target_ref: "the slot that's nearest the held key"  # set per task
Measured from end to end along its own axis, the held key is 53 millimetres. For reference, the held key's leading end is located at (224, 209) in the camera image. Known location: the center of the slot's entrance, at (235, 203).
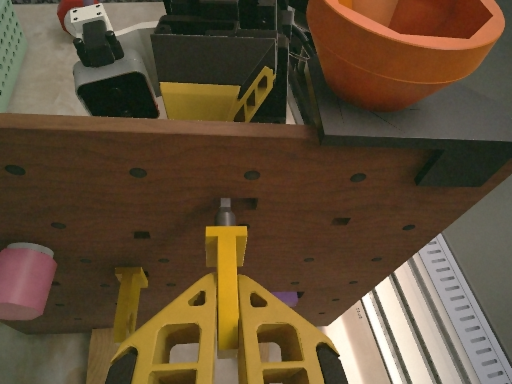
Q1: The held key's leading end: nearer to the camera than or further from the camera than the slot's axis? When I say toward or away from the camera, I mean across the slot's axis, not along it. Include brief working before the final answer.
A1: Leading end at (224, 209), slot at (235, 203)
Gap along the axis ≈ 4.6 mm
Pushed straight in, it lands at (224, 199)
Its miss has a component of 4.3 px nearer to the camera
Scale that way ≈ 1.3 px/mm
Offset = 4.3 / 1.3 = 3.3 mm
So: nearer
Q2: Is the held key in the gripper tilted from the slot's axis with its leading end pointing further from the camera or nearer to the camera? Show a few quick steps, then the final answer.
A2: Leading end at (224, 209)
50 mm back along its center line: (227, 344)
If it were straight, that would be at (224, 346)
The difference has a component of 1.9 px nearer to the camera
At about 0.58 px/mm, that's 1.9 / 0.58 = 3.3 mm
Its rear end leans asin(3.3 / 50) = 4° that way, so its leading end points further from the camera
So: further
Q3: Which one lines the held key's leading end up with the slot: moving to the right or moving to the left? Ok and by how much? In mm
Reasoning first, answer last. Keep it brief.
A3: Leading end at (224, 209), slot at (235, 203)
Gap along the axis ≈ 4.6 mm
Pushed straight in, it lands at (224, 199)
Its miss has a component of 10.6 px to the left
Scale that way ≈ 2.49 px/mm
Offset = 10.6 / 2.49 = 4.3 mm
So: 4.3 mm right
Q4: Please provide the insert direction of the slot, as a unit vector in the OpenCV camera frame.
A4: [-0.05, -0.84, 0.54]
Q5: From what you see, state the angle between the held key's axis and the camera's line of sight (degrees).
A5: 56
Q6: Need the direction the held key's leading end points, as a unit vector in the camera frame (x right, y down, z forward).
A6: [-0.07, -0.80, 0.60]
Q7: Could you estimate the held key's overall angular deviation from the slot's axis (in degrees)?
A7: 4
